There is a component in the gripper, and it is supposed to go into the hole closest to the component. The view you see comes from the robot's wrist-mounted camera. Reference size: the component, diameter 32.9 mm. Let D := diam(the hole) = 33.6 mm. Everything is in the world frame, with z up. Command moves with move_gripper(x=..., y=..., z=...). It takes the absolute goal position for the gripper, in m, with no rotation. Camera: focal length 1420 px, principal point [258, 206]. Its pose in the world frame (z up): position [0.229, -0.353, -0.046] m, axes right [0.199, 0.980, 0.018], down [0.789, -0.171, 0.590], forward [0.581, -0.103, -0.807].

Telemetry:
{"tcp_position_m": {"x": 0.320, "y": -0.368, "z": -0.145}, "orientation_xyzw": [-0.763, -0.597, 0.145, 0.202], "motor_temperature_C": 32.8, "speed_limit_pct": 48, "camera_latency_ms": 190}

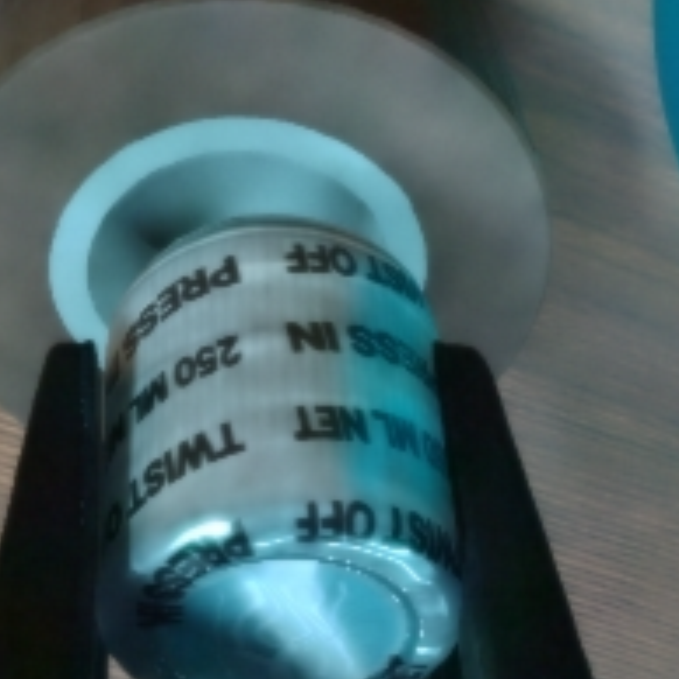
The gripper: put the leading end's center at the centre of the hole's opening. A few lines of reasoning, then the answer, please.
Now at {"x": 0.320, "y": -0.368, "z": -0.145}
Move by {"x": 0.004, "y": -0.004, "z": -0.013}
x: 0.320 + 0.004 = 0.324
y: -0.368 - 0.004 = -0.372
z: -0.145 - 0.013 = -0.158
Final answer: move_gripper(x=0.324, y=-0.372, z=-0.158)
